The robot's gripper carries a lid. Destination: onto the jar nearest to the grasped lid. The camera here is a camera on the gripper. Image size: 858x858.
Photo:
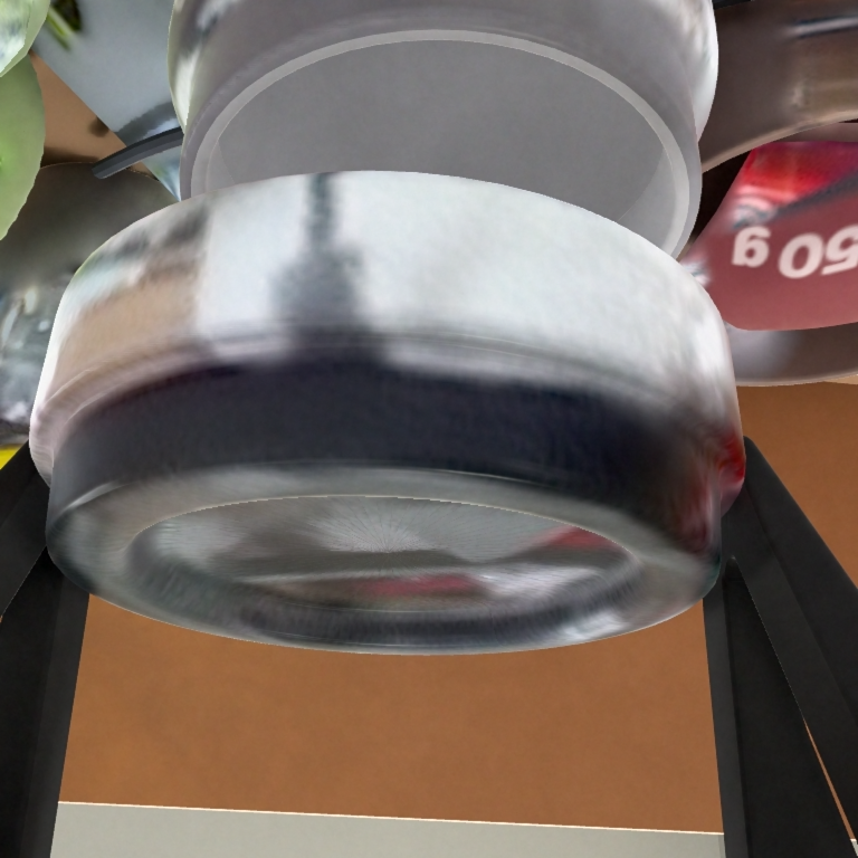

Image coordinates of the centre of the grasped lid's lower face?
(396, 387)

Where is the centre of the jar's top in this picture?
(438, 231)

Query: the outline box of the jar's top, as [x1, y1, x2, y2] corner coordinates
[183, 15, 703, 358]

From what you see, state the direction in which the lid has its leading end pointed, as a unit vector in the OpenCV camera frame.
[0.03, -0.90, 0.43]

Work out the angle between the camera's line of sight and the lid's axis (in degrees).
61.8°

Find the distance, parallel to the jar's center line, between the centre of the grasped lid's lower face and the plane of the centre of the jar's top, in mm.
33.3 mm

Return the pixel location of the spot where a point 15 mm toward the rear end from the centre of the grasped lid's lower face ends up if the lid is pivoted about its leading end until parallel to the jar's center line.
(391, 492)

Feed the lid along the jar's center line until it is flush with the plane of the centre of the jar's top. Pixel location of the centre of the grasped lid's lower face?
(403, 191)

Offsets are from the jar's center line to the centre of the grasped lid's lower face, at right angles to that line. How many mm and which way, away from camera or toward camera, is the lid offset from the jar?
9.3 mm toward the camera.

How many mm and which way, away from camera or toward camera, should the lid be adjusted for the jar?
9.3 mm away from the camera.

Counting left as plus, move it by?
-5.6 mm

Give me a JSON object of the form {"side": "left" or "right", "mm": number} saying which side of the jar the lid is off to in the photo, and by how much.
{"side": "left", "mm": 5.6}

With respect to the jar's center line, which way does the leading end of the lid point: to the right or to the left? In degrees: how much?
Right, 0.5°
